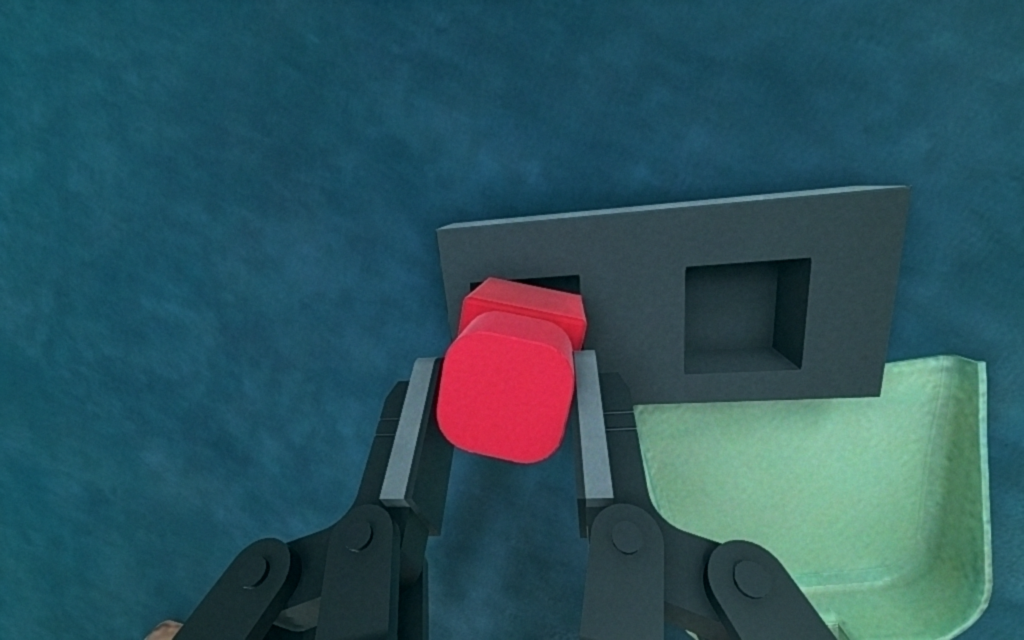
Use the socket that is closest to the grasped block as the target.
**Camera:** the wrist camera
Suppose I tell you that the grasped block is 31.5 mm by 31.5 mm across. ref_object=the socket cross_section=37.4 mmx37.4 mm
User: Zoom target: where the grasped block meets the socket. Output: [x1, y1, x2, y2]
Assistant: [380, 180, 640, 440]
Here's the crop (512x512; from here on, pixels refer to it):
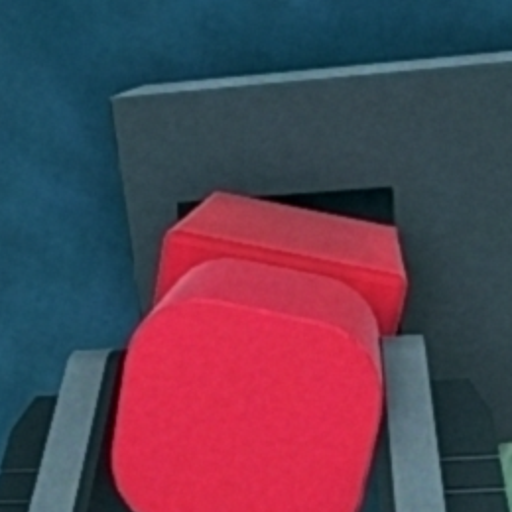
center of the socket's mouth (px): [292, 298]
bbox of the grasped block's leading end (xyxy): [183, 190, 397, 400]
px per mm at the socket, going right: 5.7
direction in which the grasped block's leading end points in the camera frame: [0.11, -0.23, 0.97]
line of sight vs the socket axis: 19°
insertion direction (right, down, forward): [0.12, -0.29, 0.95]
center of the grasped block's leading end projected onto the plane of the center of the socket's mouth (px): [288, 290]
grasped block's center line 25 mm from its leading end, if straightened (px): [271, 351]

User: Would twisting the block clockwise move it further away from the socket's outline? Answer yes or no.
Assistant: Yes

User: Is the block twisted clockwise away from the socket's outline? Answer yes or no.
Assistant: Yes

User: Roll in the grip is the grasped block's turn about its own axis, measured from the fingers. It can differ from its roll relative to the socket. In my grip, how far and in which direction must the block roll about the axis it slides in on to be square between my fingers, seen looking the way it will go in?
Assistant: 15° counterclockwise

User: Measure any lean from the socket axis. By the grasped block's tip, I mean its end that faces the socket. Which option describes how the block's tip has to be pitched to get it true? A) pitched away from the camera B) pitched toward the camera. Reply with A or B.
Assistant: B

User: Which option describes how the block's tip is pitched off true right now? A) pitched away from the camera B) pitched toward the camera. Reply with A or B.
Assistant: A

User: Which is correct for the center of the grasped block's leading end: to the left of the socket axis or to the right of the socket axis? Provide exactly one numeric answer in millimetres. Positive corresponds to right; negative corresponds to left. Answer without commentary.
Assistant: -0.9

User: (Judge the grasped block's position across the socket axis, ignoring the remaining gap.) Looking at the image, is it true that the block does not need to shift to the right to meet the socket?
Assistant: No

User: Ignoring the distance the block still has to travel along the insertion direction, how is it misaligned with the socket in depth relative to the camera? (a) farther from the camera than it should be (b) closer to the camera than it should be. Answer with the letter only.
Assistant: b

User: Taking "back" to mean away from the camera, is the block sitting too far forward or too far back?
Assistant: too far forward
